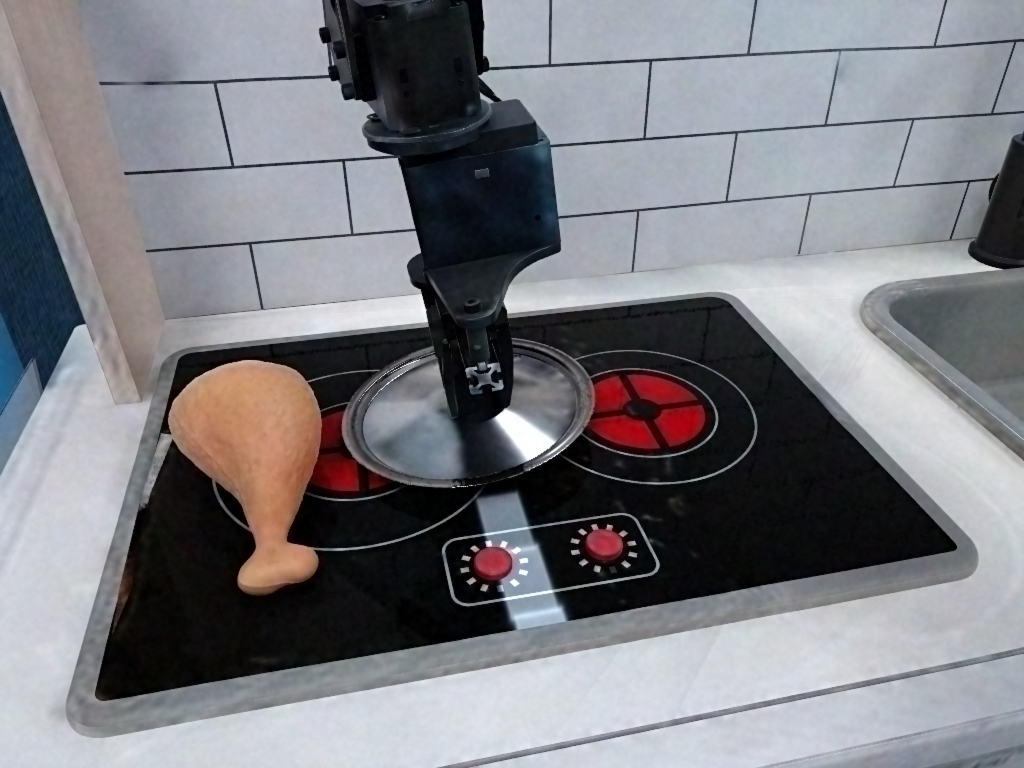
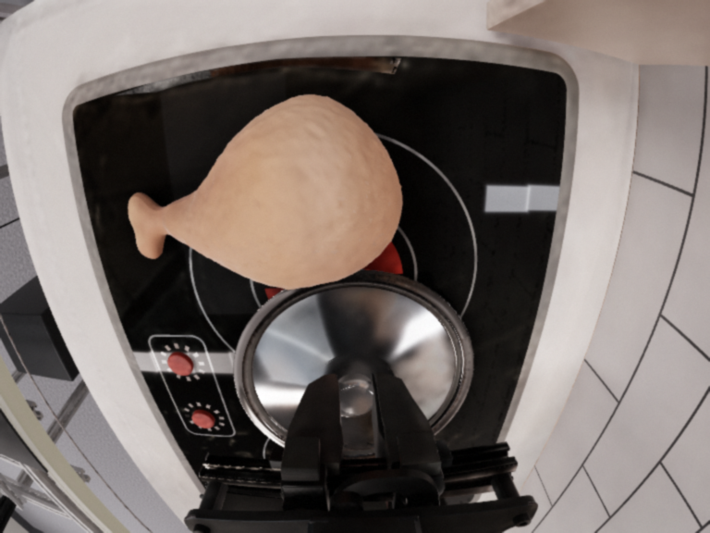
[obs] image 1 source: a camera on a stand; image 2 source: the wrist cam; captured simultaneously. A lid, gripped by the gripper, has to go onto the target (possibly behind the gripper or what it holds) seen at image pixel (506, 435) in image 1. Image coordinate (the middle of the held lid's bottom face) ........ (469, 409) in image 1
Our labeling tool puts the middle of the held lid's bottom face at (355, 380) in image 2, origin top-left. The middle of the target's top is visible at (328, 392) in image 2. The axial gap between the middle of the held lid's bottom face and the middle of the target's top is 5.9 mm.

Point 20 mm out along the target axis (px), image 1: (505, 393)
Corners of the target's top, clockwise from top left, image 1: (178, 353), (723, 294), (963, 551), (88, 707)
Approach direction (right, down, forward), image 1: [0.00, 0.83, 0.56]
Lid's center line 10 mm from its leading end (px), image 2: (356, 395)
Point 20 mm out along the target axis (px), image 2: (327, 426)
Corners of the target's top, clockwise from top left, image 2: (69, 106), (568, 74), (470, 504), (219, 512)
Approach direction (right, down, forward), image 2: [-0.04, -0.42, 0.91]
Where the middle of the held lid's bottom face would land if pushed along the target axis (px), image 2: (354, 371)
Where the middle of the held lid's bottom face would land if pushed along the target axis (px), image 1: (469, 421)
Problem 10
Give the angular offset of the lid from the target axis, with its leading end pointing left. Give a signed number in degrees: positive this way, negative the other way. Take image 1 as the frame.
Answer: -6
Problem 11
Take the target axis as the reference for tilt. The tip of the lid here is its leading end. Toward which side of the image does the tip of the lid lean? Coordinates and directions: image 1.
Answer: Right
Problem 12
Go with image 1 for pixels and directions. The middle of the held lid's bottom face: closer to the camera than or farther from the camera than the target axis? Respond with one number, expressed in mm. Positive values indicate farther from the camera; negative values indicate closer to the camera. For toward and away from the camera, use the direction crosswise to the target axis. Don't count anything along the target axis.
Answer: 9.7
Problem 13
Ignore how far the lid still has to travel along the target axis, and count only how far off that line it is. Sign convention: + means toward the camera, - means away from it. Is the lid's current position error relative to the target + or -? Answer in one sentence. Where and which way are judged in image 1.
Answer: The error is -.
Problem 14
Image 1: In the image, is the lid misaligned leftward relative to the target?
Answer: Yes
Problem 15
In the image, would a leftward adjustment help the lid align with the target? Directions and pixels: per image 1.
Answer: No
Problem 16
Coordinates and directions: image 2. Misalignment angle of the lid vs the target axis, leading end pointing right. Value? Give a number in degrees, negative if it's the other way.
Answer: -1
